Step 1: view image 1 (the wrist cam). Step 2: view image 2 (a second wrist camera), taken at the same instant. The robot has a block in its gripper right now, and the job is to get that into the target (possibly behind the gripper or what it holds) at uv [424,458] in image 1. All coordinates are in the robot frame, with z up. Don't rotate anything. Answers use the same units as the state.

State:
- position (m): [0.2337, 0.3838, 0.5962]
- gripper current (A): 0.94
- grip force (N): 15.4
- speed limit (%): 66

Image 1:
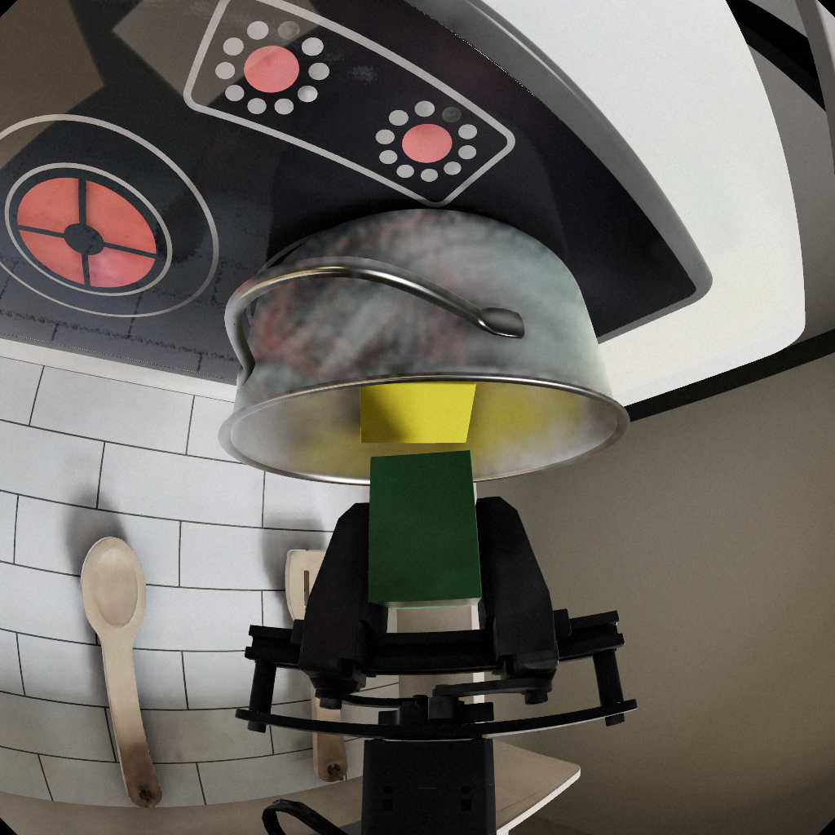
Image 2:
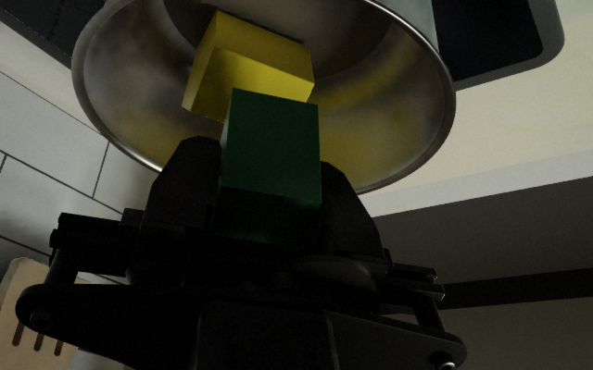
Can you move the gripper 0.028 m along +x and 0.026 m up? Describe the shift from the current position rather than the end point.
[0.0280, 0.0000, 0.0260]
